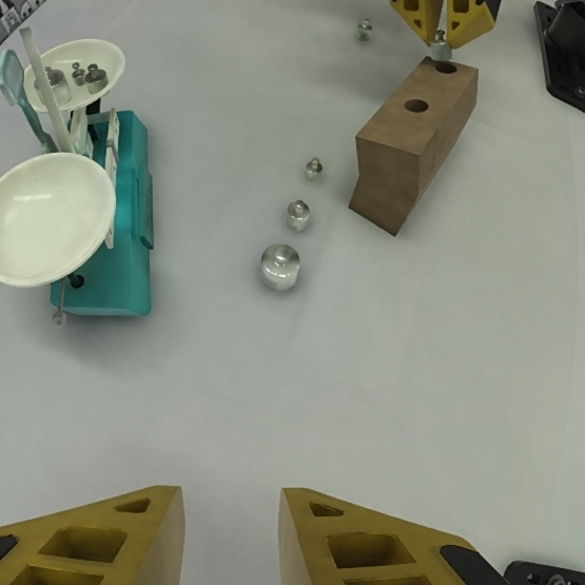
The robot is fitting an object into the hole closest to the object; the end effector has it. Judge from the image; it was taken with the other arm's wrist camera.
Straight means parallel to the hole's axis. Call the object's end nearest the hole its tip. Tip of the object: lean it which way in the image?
Left
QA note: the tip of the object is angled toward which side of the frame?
Right
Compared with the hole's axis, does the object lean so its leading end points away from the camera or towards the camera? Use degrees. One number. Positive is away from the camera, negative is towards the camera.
-14
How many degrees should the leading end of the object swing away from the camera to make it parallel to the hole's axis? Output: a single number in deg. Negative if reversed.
14
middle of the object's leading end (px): (441, 59)
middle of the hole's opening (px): (446, 68)
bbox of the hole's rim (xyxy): [435, 63, 457, 73]
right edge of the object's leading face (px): (452, 59)
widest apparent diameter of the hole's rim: 22 px
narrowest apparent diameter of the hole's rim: 10 px
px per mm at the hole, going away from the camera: 0.7
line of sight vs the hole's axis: 62°
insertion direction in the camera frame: [0.25, 0.50, 0.83]
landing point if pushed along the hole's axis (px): (441, 65)
